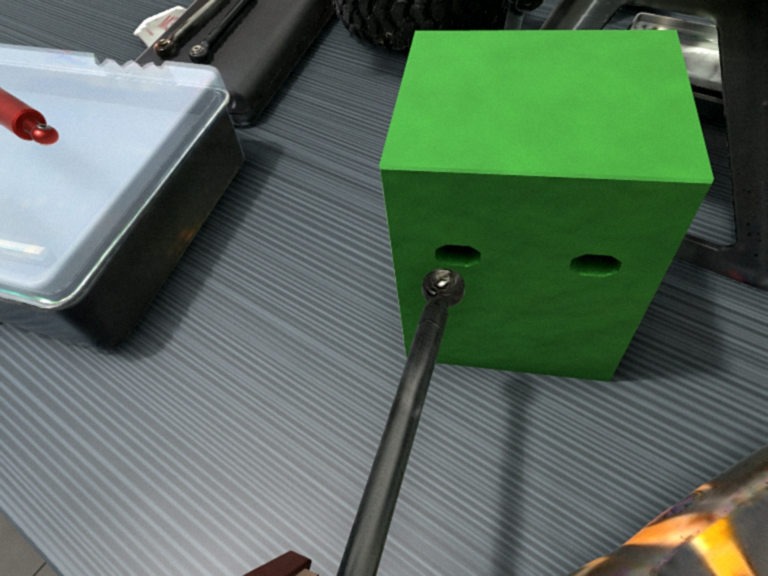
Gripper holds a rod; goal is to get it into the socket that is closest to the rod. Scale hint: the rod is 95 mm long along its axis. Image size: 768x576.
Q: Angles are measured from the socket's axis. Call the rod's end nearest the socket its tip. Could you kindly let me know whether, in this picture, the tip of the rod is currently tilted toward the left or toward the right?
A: The tip is tilted toward the right.
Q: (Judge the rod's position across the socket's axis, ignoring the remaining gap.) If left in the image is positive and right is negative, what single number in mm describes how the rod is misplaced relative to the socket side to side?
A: +1.8 mm
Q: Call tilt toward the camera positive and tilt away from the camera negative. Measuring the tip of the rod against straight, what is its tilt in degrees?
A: -8.3°
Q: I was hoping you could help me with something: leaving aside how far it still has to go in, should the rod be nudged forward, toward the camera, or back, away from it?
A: back
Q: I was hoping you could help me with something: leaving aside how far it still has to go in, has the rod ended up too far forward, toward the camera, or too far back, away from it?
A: forward
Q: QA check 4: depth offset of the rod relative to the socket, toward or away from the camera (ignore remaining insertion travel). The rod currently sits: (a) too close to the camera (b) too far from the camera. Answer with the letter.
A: a
